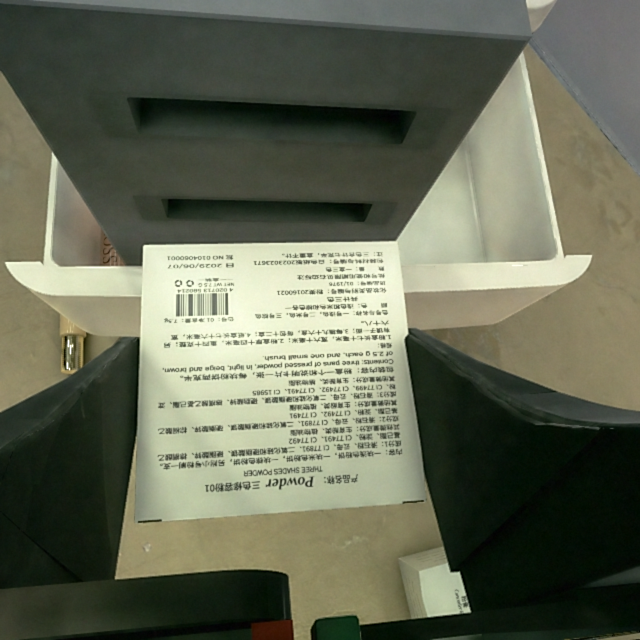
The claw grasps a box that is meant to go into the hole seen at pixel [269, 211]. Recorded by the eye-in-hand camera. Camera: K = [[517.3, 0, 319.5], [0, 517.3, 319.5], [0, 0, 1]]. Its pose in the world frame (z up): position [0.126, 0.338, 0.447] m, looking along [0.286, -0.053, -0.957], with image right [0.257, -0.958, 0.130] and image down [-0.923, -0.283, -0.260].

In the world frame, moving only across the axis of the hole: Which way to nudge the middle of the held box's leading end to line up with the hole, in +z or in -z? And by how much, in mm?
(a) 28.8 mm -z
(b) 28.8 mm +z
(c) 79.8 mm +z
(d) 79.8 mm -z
a
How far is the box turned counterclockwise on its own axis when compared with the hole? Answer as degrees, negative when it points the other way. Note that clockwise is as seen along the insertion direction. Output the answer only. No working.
+2
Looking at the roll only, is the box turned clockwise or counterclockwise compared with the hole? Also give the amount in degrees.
2 deg counterclockwise
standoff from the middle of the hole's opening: 28.8 mm
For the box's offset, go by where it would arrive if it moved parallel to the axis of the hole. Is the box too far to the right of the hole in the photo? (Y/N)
Y
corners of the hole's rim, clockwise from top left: [160, 198], [373, 203], [364, 222], [167, 218]
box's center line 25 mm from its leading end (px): [277, 328]
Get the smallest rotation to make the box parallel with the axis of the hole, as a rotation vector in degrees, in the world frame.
[0, -1, -1]
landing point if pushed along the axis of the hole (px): [272, 170]
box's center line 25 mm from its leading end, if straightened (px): [275, 328]
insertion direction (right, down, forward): [-0.04, -0.97, 0.26]
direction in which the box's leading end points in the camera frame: [-0.06, -0.96, 0.27]
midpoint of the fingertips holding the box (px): [277, 324]
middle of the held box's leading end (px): [273, 251]
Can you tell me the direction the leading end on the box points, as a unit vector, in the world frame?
[0.95, 0.32, -0.01]
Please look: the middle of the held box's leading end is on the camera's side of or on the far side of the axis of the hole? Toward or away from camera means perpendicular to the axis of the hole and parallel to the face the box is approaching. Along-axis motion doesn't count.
camera's side
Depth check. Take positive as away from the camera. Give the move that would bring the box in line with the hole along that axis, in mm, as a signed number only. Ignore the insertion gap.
+28.8
